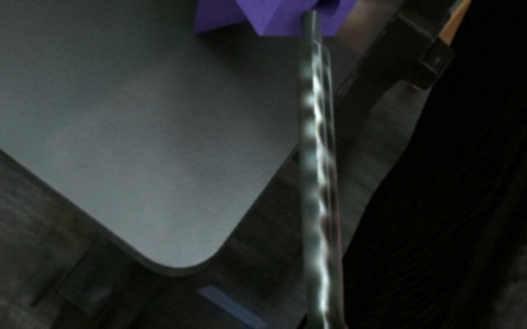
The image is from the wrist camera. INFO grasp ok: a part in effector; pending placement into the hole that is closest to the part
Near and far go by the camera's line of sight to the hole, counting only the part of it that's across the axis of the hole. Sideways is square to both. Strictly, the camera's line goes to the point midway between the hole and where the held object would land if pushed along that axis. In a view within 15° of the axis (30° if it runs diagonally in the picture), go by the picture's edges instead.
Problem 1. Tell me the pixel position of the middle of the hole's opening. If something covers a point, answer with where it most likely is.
[323, 10]
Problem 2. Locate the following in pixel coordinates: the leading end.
[310, 16]
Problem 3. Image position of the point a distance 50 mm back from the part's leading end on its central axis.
[317, 169]
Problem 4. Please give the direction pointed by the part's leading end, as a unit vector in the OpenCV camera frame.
[0.00, -0.96, 0.29]
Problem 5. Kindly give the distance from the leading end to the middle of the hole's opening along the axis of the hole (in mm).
3.0 mm
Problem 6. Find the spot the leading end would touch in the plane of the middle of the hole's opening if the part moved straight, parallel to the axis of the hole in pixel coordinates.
[305, 9]
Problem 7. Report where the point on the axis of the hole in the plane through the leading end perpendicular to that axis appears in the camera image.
[328, 17]
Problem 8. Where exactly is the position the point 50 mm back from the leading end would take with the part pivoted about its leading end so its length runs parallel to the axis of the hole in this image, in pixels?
[399, 143]
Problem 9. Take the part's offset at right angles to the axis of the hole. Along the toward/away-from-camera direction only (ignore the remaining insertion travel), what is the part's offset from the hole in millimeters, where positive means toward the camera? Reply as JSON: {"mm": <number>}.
{"mm": 6.5}
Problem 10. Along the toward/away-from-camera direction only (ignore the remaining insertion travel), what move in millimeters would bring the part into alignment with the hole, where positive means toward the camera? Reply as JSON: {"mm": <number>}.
{"mm": -6.5}
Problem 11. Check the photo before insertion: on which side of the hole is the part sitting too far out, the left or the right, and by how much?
The left, 4.2 mm
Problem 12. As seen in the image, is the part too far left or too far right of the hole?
Too far left
